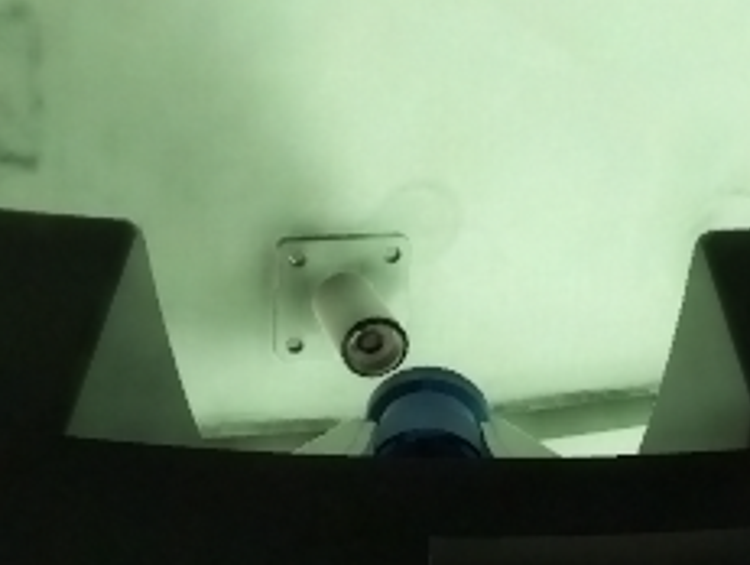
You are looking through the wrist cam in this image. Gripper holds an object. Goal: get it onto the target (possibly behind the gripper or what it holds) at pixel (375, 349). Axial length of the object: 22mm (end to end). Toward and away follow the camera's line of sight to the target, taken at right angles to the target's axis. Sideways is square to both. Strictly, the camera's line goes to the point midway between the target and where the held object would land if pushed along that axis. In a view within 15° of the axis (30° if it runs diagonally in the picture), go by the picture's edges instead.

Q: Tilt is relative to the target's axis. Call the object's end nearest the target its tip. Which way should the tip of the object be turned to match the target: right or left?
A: Left
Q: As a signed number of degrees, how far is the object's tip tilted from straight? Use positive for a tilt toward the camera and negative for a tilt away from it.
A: -10°
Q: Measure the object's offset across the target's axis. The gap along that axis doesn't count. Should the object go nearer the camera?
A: Yes
